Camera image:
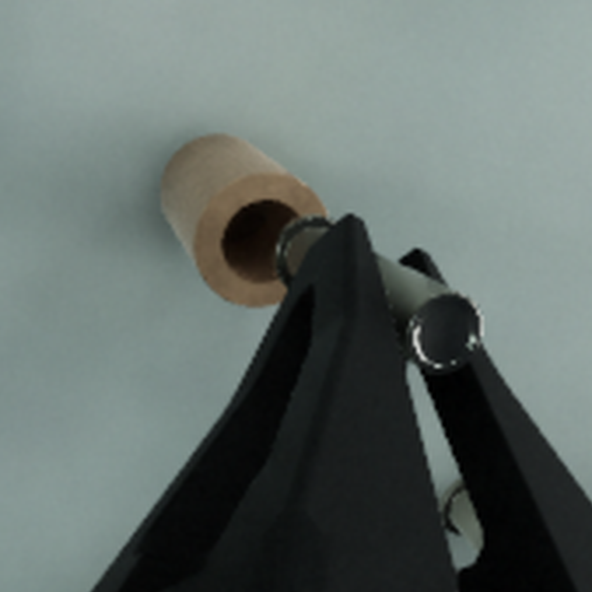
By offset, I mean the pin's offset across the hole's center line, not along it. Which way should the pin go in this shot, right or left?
It should go left.

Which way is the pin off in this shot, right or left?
It's off to the right.

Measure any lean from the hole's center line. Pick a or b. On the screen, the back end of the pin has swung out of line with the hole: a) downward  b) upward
b
